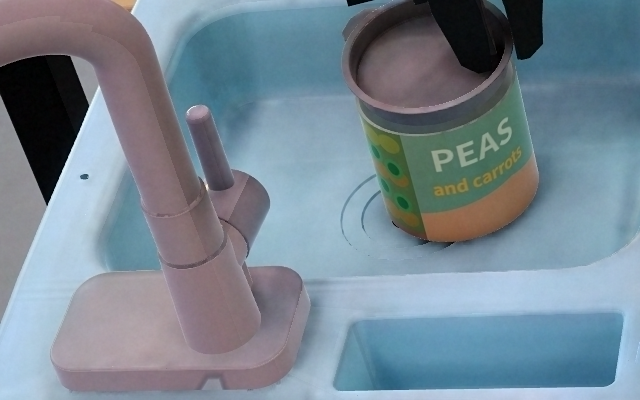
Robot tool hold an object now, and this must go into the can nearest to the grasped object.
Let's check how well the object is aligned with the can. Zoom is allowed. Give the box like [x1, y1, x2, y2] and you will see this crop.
[310, 0, 590, 280]
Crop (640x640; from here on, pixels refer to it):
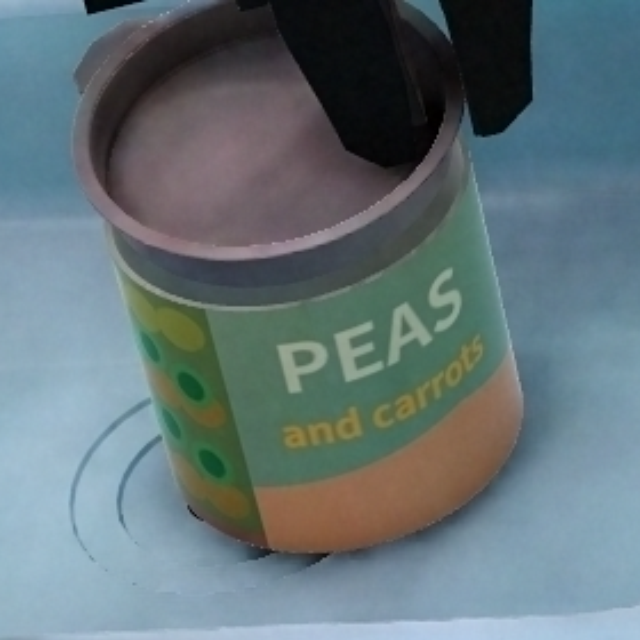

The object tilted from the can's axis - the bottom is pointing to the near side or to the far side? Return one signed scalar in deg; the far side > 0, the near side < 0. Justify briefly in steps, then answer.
If it were straight, the object would be seen about 54° from end-on
It's seen about 46° from end-on
Its top leans 54 - 46 = 8° to the near side, so its bottom points to the far side
Answer: +8

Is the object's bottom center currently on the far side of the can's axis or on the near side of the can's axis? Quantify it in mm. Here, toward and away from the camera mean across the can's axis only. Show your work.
Bottom at (278, 158), can at (286, 190)
Gap along the axis ≈ 7.6 mm
Pushed straight in, it lands at (286, 193)
Its miss has a component of 3.5 px to the near side
Scale that way ≈ 3.56 px/mm
Offset = 3.5 / 3.56 = 1.0 mm
Answer: near side, 1.0 mm

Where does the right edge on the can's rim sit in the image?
(462, 145)

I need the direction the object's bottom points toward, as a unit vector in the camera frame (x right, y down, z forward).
[0.22, 0.66, 0.72]

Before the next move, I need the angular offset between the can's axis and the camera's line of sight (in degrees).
53°
